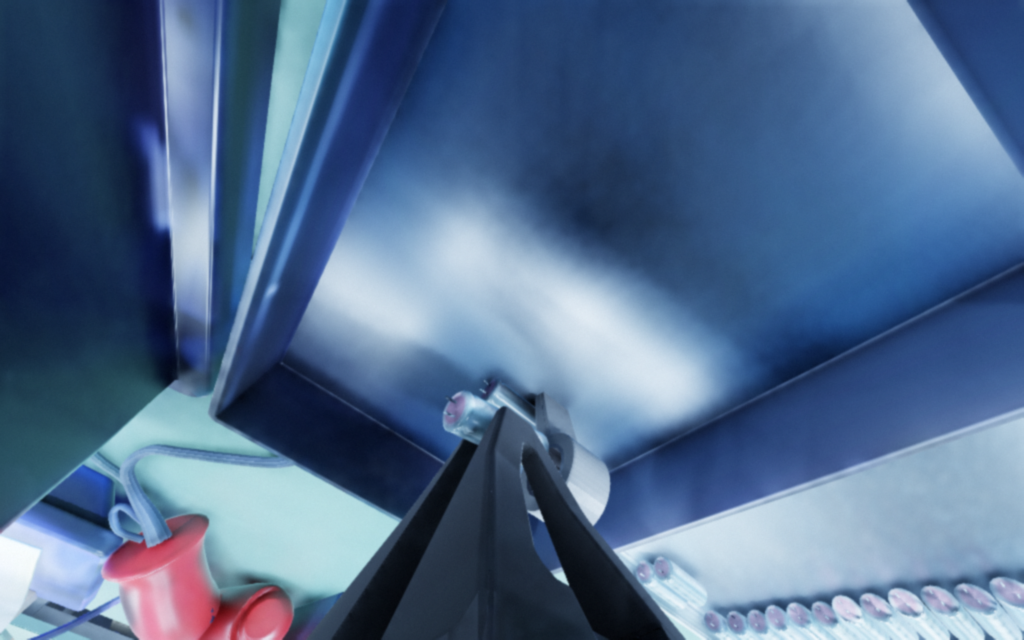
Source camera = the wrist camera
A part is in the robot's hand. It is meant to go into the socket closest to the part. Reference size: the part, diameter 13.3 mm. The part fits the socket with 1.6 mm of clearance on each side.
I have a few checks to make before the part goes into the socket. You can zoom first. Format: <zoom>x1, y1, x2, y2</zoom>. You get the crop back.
<zoom>420, 330, 610, 520</zoom>
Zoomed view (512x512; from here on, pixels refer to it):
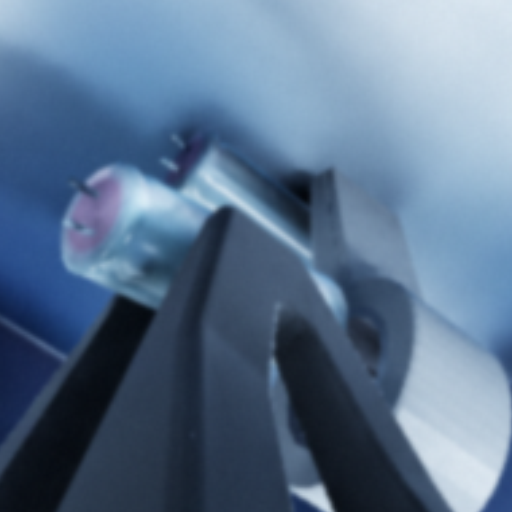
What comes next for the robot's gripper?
Swing the part's back end 6° toward the top of the picture and 18° further from the camera, pivoting on its leading end. Shift the part 3 mm toward the bottom of the picture and 7 mm nearer to the camera. Then guide it straight in.
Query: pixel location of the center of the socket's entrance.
[336, 375]
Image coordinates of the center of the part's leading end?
[312, 326]
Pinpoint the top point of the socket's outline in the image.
[368, 318]
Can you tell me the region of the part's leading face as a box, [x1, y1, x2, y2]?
[275, 277, 350, 377]
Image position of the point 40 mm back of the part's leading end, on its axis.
[97, 215]
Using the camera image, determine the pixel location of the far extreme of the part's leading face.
[282, 307]
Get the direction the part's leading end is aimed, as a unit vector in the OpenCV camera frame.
[0.66, 0.53, 0.53]
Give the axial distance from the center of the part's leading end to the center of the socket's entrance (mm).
3 mm
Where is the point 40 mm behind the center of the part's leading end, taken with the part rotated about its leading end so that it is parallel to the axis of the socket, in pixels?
[85, 164]
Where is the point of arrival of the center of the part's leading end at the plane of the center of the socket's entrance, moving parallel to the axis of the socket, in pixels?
[326, 336]
